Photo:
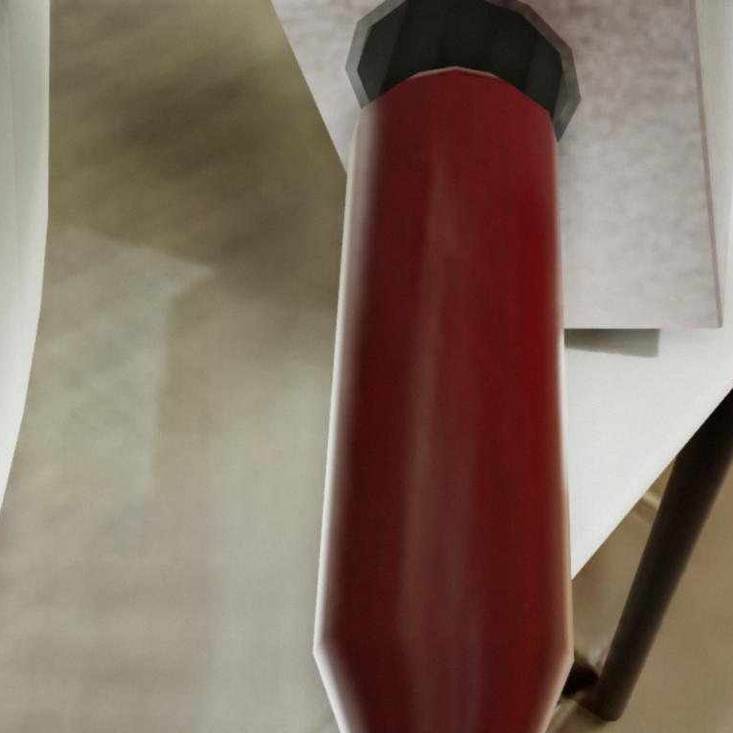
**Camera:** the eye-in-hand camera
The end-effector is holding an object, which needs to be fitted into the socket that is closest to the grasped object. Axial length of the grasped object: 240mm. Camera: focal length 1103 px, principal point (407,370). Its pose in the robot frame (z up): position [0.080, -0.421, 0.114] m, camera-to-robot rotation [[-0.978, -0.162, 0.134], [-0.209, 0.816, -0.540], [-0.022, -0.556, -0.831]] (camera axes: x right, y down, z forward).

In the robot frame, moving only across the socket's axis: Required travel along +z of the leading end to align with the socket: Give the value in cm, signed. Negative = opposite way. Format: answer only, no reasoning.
0.3
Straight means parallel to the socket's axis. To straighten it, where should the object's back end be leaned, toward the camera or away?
It should be leaned toward the camera.
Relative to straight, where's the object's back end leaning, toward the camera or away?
It's leaning away from the camera.
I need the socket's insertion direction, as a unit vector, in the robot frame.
[0.00, -1.00, 0.00]
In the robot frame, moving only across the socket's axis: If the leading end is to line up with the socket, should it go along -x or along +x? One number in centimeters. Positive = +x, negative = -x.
0.0
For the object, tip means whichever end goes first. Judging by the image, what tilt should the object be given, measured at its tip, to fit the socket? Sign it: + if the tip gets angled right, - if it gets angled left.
11°
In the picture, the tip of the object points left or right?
left
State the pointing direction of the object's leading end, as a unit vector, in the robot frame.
[0.17, -0.98, 0.13]
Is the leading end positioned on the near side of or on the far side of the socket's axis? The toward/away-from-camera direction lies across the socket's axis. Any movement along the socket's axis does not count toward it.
Far side
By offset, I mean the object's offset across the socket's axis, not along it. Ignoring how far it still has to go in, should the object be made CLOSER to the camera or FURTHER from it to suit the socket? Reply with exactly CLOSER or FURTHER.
CLOSER
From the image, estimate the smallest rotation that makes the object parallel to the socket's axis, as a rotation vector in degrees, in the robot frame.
[8, 0, -10]
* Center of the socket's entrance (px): (461,83)
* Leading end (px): (454,113)
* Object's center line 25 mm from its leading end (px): (449,328)
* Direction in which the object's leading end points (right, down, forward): [0.04, -0.90, 0.44]
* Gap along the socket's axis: 0.2 cm
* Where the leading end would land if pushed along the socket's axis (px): (457,102)
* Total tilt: 12 degrees
